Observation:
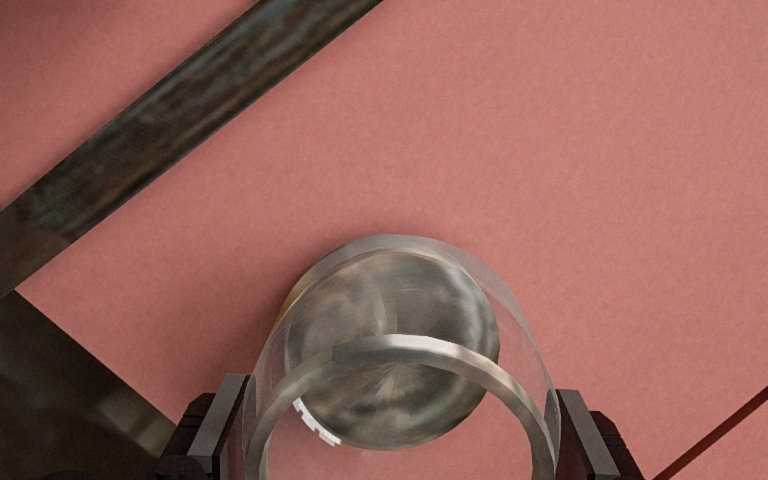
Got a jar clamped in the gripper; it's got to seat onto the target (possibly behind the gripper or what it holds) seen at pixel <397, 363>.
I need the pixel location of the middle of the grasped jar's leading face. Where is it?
[401, 353]
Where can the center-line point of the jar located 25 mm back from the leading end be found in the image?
[400, 396]
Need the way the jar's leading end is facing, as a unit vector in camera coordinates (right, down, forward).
[0.03, -0.29, 0.96]
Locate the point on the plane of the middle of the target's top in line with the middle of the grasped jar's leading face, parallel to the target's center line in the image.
[396, 342]
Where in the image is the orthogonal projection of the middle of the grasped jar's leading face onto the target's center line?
[401, 375]
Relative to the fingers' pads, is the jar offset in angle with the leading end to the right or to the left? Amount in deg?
1 degree right
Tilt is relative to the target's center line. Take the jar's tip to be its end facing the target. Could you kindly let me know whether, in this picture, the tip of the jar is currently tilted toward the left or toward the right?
The tip is tilted toward the right.
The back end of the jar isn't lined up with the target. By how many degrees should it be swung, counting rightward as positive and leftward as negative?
+10°
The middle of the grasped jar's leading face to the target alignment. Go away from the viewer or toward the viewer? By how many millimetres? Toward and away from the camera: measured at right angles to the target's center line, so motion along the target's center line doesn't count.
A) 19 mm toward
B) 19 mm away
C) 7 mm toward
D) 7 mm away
D
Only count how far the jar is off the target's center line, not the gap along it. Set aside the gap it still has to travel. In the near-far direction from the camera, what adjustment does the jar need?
Move it farther from the camera.
